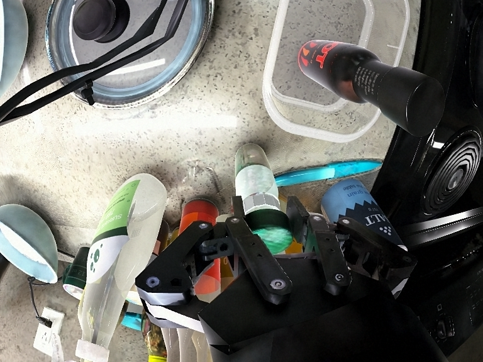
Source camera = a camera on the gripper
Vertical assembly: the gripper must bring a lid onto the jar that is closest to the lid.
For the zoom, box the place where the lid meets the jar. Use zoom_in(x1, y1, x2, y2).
zoom_in(210, 150, 310, 250)
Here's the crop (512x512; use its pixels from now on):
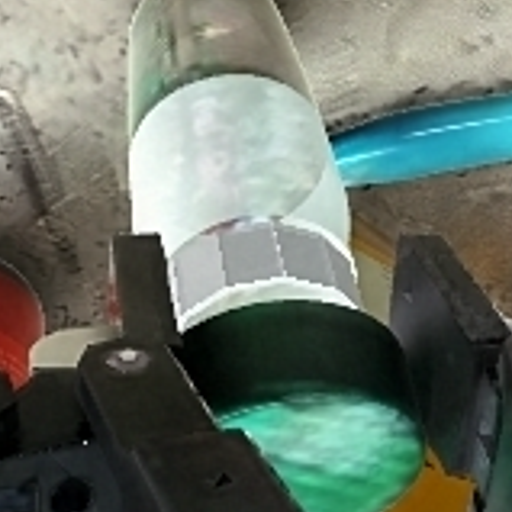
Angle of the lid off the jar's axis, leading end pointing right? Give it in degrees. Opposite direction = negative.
1
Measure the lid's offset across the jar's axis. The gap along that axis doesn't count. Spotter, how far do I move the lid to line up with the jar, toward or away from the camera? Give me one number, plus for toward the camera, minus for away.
-7.8 mm
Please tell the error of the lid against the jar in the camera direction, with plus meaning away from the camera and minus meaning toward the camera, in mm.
-7.8 mm
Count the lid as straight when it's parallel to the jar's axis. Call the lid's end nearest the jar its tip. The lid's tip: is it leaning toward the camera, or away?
toward
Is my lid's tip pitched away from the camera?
No.
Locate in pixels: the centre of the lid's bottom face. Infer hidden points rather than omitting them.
[275, 385]
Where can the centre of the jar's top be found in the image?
[266, 354]
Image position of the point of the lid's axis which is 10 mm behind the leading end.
[284, 437]
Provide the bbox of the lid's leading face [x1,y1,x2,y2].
[142, 296, 404, 459]
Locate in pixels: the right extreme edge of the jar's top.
[370, 333]
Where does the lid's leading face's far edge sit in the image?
[289, 457]
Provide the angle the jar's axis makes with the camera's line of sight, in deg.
48
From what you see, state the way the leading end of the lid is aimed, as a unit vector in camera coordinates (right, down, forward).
[-0.07, -0.65, 0.76]
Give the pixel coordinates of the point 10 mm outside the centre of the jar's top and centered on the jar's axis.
[274, 398]
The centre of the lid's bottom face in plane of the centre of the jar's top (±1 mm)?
no
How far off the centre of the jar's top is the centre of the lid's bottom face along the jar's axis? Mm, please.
13.9 mm
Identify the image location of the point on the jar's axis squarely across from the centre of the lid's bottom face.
[278, 416]
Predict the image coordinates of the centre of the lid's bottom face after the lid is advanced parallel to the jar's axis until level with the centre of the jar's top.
[263, 323]
